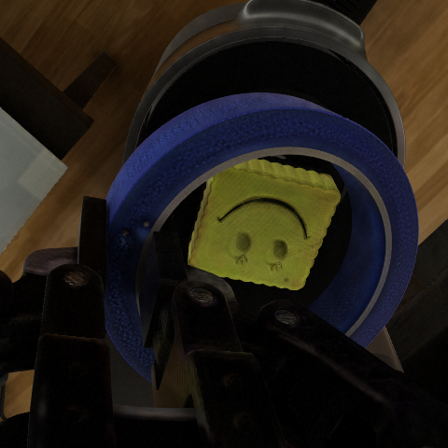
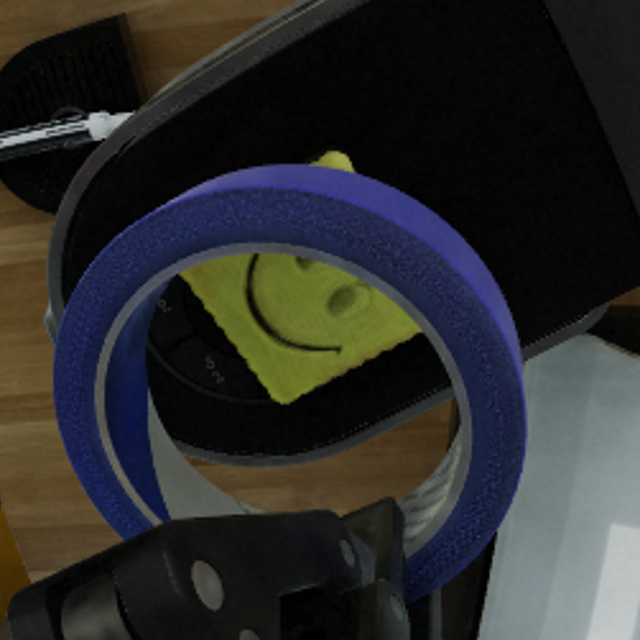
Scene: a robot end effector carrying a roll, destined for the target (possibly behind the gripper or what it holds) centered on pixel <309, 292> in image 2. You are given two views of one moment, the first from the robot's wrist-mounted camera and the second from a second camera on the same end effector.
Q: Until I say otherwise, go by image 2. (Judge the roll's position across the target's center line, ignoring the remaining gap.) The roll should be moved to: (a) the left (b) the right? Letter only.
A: b

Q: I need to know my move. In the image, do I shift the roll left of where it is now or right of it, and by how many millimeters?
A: Right of it, 2.7 mm

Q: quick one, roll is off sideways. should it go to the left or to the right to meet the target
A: to the right

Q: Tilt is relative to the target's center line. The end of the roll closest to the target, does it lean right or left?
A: It leans right.

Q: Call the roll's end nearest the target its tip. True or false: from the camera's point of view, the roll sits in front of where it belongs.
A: False

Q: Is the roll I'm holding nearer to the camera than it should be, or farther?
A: It's farther than it should be.

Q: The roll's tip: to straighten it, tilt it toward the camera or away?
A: Toward, by 4°.

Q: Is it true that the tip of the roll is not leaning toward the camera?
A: Yes
